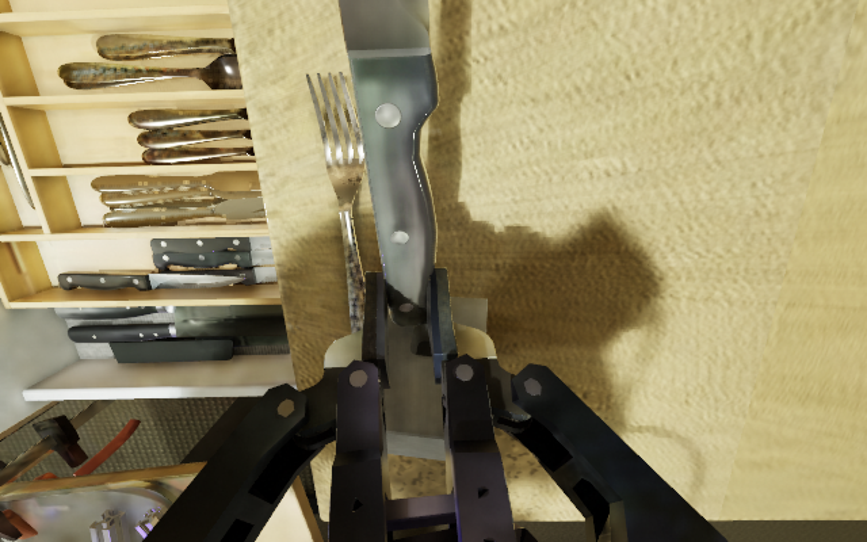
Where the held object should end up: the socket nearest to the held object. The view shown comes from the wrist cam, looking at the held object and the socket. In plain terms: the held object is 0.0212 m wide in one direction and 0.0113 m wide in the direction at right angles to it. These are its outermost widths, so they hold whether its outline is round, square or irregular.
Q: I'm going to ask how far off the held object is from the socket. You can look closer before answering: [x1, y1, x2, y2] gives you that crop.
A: [300, 130, 540, 370]
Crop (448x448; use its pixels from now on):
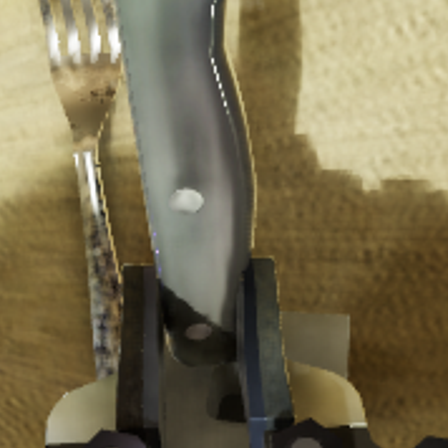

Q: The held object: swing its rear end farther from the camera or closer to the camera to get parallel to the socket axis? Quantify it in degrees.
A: 0°

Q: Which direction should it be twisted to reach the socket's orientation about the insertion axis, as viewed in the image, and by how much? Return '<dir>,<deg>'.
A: clockwise,15

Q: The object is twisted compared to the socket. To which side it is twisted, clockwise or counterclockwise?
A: Counterclockwise

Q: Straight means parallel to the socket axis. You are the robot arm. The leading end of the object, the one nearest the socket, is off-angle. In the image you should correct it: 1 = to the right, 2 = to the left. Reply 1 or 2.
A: 1

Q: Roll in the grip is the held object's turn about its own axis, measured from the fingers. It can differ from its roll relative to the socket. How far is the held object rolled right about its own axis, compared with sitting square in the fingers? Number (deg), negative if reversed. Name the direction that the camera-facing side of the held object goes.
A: 2

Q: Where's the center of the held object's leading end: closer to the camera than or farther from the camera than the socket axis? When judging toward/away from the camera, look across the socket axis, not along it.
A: farther

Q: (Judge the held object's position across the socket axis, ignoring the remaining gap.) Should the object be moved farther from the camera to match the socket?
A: No

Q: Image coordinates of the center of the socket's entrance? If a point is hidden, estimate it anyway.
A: [261, 393]

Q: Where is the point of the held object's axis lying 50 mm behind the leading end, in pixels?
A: [204, 199]

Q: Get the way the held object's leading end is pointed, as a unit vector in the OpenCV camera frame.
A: [0.00, 0.64, 0.77]

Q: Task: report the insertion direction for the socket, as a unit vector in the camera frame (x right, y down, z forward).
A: [0.08, 0.63, 0.78]

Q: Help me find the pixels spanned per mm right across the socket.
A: 4.2

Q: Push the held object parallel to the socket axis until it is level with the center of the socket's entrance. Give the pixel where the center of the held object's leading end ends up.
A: [217, 359]

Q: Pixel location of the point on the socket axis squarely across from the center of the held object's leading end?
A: [260, 384]
